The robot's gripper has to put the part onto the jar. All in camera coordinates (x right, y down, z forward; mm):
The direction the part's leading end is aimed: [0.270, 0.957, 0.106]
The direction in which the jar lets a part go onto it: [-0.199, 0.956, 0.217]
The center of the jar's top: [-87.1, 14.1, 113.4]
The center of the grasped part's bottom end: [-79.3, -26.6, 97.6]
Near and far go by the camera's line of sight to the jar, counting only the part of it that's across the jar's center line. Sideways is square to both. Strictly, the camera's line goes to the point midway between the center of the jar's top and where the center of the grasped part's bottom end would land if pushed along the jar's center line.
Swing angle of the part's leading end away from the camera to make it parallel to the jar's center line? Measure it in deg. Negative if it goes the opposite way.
+22
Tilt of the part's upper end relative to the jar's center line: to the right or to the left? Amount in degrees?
left, 17 degrees
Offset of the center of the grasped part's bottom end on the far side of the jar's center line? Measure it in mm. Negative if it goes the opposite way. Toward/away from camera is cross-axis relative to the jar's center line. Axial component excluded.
-5
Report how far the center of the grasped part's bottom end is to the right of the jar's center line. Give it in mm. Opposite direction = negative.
-5
